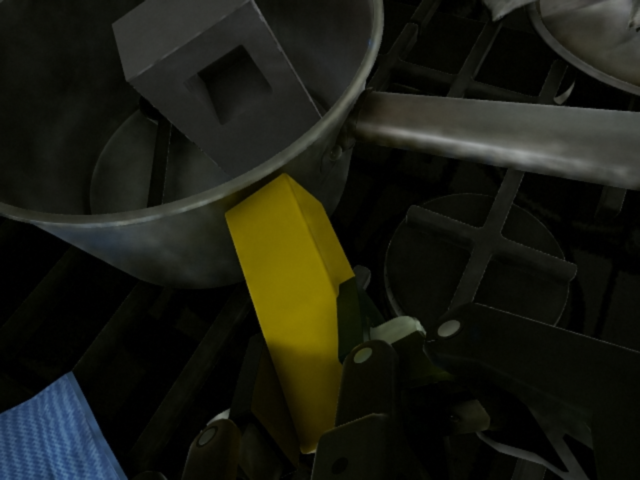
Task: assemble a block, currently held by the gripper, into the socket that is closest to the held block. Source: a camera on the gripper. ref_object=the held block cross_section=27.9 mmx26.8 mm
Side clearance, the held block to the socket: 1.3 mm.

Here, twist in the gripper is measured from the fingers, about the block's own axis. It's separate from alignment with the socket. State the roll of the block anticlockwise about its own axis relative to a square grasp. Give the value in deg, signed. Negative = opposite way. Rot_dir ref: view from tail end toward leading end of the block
3

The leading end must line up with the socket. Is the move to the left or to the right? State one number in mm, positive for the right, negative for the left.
2.4

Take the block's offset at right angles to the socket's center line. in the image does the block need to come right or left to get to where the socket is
right

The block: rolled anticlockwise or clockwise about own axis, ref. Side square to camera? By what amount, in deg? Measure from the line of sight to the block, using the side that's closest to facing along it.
21° anticlockwise

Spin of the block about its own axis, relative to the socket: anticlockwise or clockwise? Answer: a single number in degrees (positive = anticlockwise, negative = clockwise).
6

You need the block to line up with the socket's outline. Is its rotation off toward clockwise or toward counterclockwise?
It's off toward counterclockwise.

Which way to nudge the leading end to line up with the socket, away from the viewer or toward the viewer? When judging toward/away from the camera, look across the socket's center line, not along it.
Toward

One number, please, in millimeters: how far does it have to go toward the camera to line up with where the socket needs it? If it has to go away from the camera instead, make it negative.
+1.8 mm
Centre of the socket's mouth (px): (230, 87)
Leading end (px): (274, 207)
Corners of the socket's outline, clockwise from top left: (181, 82), (241, 43), (275, 92), (221, 125)
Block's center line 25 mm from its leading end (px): (296, 263)
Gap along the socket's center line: 65.5 mm
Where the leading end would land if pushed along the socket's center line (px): (227, 93)
